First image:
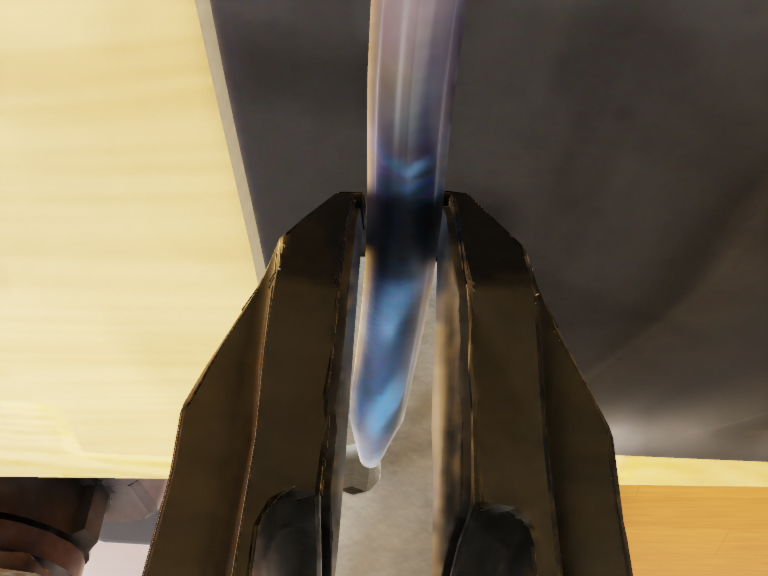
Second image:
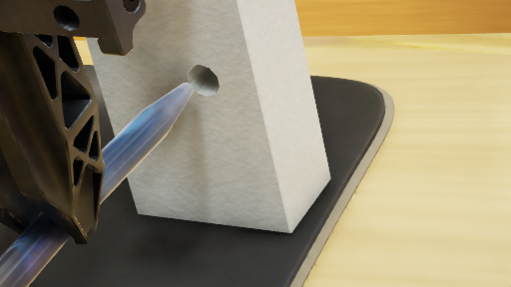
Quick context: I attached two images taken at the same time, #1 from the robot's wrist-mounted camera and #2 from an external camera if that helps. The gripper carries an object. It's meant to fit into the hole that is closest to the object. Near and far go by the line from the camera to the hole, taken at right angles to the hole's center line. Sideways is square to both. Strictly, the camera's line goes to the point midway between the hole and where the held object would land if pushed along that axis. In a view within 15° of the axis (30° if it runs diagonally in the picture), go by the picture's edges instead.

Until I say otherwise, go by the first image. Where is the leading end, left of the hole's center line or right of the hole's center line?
Right
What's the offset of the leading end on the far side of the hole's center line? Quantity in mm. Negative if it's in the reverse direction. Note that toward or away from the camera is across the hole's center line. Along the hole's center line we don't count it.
0.4
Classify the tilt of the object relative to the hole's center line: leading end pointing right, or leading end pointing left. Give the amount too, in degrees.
0°
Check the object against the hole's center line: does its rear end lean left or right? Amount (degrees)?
0°
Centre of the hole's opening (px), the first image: x=354, y=468
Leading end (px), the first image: x=370, y=458
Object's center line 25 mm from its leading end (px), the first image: x=376, y=395
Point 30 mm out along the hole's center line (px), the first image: x=360, y=393
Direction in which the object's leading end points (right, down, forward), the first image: [-0.06, 0.59, 0.80]
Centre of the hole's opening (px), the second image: x=203, y=80
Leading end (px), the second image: x=187, y=88
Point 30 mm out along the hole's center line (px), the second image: x=152, y=134
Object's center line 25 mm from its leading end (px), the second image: x=145, y=132
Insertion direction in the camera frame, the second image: [0.44, -0.53, 0.72]
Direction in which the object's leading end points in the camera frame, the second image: [0.43, -0.54, 0.72]
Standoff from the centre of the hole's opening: 4.3 mm
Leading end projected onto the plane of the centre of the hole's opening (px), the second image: x=194, y=80
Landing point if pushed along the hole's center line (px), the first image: x=369, y=468
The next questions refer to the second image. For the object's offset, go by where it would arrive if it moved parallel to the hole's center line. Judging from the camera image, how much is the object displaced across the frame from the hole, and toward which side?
1.7 mm toward the left
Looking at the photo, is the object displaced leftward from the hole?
Yes
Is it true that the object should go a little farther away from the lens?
No
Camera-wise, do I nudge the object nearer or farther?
nearer
